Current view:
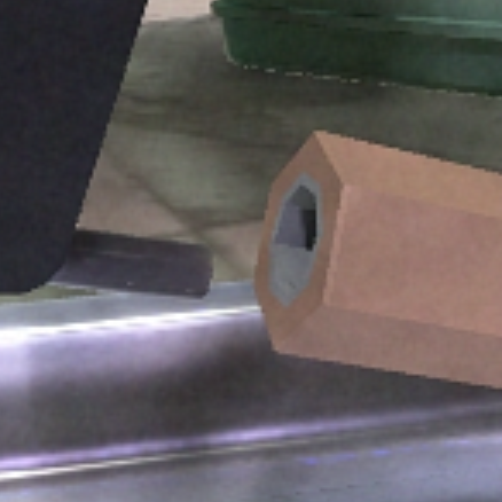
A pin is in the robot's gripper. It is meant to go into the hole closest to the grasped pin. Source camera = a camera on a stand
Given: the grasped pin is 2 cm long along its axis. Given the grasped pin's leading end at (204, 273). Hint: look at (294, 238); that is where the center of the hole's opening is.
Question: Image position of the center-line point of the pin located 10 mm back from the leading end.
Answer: (94, 260)
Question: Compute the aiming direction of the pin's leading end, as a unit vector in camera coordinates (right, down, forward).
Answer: [0.90, 0.20, 0.39]
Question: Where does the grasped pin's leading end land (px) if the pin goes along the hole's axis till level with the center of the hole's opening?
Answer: (278, 286)
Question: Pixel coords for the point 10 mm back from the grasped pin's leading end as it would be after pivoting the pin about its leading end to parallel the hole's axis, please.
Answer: (94, 253)
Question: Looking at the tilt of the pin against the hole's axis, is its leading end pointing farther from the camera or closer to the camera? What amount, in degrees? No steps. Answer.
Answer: farther, 2°
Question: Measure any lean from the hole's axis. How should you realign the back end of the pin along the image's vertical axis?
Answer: Tilt it up
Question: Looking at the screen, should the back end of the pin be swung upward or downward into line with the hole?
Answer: upward
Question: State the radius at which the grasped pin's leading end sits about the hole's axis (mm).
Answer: 4.8 mm
